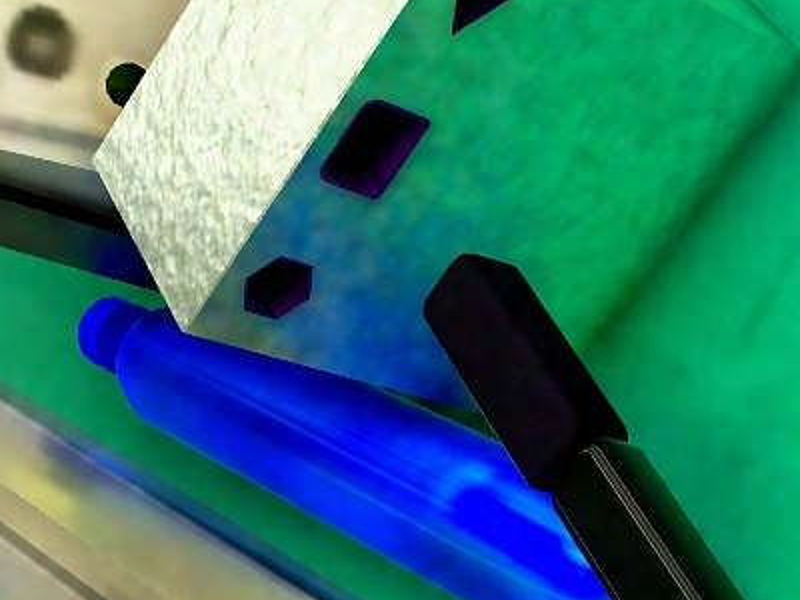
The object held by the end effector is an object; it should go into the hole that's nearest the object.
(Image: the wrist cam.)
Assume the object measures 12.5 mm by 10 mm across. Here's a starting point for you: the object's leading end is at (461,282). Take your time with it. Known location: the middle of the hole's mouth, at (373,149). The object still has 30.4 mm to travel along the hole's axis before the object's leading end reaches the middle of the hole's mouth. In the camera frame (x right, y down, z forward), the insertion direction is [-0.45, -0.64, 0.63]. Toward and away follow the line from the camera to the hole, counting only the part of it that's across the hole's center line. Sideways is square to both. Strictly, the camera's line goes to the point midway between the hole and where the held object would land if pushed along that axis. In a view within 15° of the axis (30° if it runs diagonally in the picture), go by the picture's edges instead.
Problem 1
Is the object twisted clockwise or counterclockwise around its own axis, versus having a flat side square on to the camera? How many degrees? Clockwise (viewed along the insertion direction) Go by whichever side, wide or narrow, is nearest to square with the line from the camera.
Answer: Counterclockwise, 30 degrees
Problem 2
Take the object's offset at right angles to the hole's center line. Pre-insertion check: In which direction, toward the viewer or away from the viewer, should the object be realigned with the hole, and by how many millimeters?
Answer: Toward the viewer, 2.2 mm
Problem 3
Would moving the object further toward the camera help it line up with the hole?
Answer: Yes
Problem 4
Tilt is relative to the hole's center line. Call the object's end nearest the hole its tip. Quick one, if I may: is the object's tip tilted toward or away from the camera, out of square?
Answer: Toward
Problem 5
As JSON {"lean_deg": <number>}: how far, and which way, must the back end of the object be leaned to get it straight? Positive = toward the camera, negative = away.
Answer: {"lean_deg": 2}
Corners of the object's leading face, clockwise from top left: (458,243), (509,258), (464,319), (413,306)
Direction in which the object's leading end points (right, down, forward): [-0.44, -0.67, 0.59]
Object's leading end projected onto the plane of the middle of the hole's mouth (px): (377,160)
